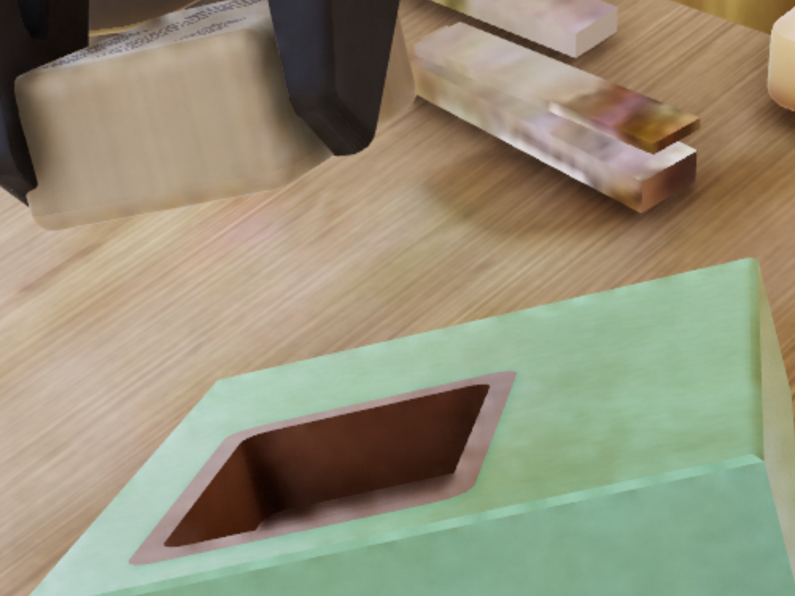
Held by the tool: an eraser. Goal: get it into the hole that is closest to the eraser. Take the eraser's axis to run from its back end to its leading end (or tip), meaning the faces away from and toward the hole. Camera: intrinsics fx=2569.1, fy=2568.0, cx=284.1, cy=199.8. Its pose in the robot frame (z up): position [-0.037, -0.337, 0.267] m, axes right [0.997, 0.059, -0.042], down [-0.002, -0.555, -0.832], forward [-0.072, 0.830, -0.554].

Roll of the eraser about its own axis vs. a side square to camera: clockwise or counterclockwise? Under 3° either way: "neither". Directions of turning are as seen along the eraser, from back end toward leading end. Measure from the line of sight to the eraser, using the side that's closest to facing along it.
Clockwise
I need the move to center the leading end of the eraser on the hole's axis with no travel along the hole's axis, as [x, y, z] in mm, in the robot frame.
[1.7, 0.3, 0.3]
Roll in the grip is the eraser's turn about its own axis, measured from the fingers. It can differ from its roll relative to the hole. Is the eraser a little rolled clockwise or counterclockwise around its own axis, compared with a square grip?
Clockwise
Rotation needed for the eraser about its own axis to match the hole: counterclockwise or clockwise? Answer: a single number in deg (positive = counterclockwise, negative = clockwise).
+10.5
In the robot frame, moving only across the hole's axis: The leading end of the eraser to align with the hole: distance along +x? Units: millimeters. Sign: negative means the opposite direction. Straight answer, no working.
+1.7
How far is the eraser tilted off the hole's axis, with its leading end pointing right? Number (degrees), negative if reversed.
-1.1
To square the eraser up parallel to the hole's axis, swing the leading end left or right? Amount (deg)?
1.1° right
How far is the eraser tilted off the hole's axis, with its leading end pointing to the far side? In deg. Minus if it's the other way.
+2.0
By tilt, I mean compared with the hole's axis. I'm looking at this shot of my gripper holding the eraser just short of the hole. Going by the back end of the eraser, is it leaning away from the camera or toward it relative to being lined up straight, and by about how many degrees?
Toward the camera, 2.0°
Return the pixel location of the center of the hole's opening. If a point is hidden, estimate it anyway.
[336, 460]
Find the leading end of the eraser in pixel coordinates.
[238, 167]
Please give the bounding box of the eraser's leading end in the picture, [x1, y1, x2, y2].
[28, 102, 426, 239]
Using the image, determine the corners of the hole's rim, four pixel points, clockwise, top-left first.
[245, 436], [492, 380], [447, 488], [157, 551]
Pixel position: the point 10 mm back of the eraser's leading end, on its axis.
[211, 60]
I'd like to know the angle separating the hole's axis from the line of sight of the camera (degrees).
77.8
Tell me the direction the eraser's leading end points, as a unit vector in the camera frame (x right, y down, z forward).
[0.24, 0.96, 0.15]
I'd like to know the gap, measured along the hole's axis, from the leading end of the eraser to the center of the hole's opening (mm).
28.5
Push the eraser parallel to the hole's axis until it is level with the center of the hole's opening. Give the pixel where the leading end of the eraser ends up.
[318, 464]
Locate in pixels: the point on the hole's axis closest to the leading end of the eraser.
[256, 162]
